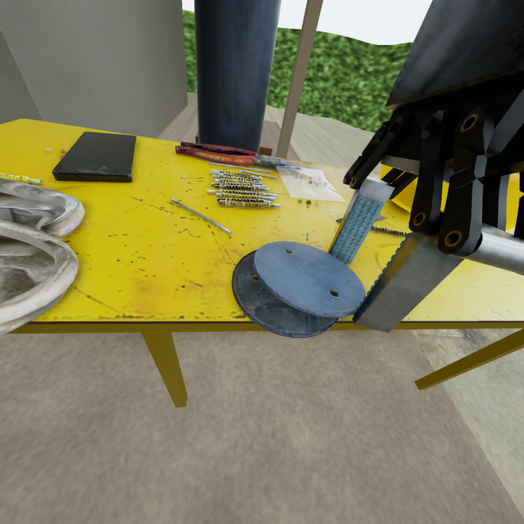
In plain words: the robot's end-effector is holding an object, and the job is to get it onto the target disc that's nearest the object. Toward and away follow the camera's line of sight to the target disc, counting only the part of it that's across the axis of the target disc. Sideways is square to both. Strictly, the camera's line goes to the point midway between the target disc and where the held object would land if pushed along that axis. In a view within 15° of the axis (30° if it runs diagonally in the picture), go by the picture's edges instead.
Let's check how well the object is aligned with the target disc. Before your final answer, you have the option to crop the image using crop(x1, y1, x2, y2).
crop(190, 170, 440, 420)
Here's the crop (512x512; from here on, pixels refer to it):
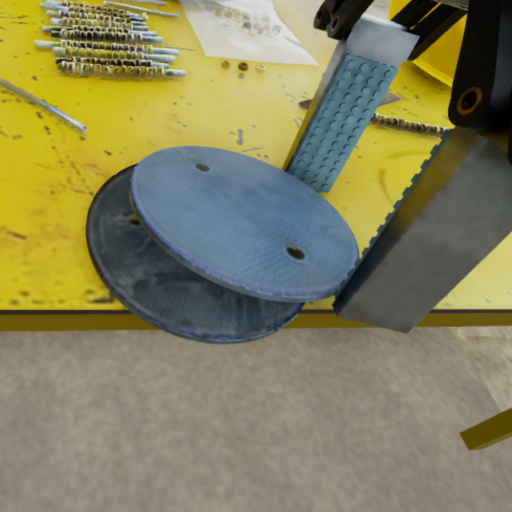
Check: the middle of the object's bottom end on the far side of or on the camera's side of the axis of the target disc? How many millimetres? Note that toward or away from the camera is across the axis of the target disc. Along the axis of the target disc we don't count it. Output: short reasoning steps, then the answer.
Leading end at (241, 210), target disc at (201, 231)
Gap along the axis ≈ 9.5 mm
Pushed straight on, it lands at (234, 226)
Its miss has a component of 17.5 px away from the camera
Scale that way ≈ 1.81 px/mm
Offset = 17.5 / 1.81 = 9.7 mm
=> far side, 9.7 mm
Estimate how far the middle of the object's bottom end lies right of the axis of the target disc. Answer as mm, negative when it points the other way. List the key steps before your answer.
Leading end at (241, 210), target disc at (201, 231)
Gap along the axis ≈ 9.5 mm
Pushed straight on, it lands at (234, 226)
Its miss has a component of 27.8 px right
Scale that way ≈ 2.62 px/mm
Offset = 27.8 / 2.62 = 10.6 mm
=> 10.6
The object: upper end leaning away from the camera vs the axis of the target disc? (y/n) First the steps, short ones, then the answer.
If it were straight, the object would be seen about 49° from end-on
It's seen about 59° from end-on
Its upper end leans 59 - 49 = 10° away from the camera, so its leading end points towards the camera
=> yes
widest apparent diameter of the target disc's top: 238 px
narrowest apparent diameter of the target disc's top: 172 px
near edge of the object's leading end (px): (214, 282)
